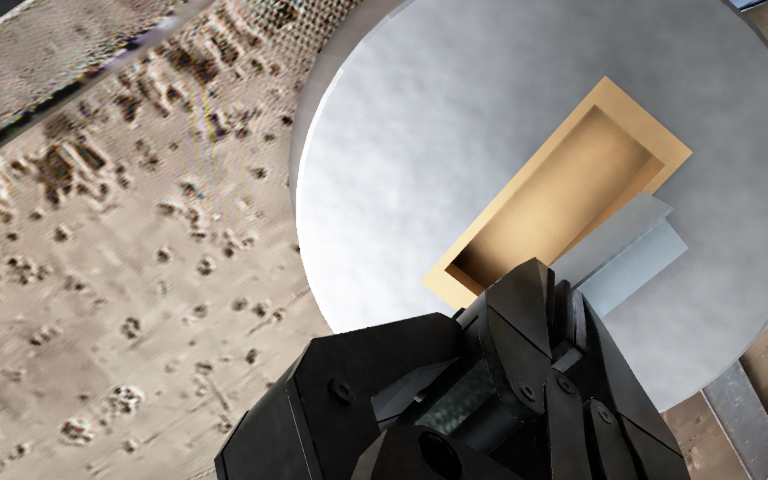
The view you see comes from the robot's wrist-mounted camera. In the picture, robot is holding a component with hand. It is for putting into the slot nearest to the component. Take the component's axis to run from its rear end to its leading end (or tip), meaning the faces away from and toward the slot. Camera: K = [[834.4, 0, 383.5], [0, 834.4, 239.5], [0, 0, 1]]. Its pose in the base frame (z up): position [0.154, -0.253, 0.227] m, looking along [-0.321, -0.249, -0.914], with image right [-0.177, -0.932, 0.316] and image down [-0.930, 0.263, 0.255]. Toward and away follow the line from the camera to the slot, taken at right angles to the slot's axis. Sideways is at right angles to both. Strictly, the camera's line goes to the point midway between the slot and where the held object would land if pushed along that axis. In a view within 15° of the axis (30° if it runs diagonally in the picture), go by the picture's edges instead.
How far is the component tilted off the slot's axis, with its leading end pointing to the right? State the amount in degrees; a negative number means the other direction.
-7

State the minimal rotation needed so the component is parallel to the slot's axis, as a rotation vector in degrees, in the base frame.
[-6, -4, 2]

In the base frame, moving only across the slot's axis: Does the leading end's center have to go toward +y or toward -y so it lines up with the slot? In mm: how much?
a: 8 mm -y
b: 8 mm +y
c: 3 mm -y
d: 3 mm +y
d

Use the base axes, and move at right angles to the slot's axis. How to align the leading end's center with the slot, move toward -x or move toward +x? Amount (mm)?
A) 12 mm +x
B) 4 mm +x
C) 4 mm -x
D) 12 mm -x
A

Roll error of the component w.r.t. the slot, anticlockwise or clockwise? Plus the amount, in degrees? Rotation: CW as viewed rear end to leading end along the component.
10° clockwise

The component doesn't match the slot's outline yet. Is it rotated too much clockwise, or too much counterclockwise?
It's rotated too much clockwise.

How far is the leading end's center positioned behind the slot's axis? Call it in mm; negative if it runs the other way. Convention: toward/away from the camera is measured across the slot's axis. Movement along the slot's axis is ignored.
12

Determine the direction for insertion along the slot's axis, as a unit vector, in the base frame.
[0.00, -0.36, -0.93]

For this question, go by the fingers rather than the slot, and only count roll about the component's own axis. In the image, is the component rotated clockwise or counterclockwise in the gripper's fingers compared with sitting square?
clockwise

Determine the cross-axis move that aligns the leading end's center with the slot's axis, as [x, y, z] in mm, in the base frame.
[11.7, 2.7, -1.0]

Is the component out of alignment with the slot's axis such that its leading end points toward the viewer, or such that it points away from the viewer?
Away

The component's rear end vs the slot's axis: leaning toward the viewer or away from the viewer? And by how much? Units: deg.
2° toward

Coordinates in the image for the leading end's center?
(580, 287)

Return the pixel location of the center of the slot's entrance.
(551, 219)

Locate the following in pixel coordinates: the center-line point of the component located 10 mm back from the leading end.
(593, 301)

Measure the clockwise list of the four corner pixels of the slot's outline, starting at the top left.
(594, 103), (665, 165), (512, 324), (443, 270)

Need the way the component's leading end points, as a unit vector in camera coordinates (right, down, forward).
[-0.05, -0.24, 0.97]

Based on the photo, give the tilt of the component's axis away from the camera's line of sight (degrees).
23

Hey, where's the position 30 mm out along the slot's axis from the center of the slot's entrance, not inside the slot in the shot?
(574, 264)

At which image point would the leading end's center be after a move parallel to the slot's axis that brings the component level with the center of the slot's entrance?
(568, 262)

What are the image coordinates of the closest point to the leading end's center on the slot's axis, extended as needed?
(562, 240)
